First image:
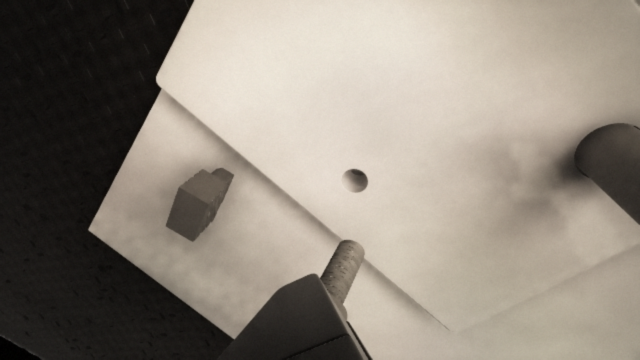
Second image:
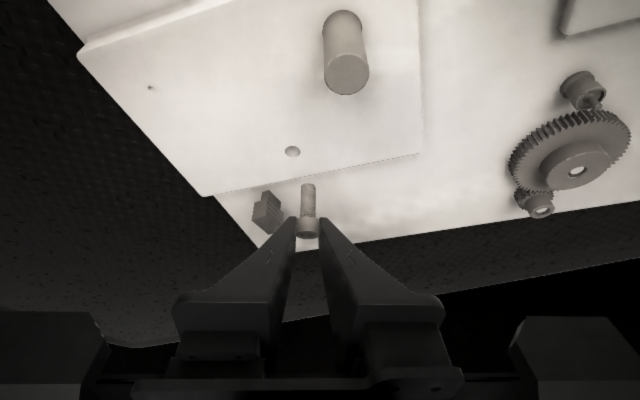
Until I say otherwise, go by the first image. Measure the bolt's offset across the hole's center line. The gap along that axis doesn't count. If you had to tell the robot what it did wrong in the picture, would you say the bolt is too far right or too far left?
I'd say it's too far right.

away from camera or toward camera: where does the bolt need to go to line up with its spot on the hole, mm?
toward camera, 8.8 mm

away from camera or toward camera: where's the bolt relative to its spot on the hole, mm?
away from camera, 8.8 mm

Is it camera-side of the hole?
No.

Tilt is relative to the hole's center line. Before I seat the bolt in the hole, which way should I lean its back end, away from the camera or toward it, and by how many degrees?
Toward the camera, by 9 degrees.

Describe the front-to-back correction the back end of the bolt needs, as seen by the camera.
Leaning toward the camera

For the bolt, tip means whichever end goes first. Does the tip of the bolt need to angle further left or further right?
Further left
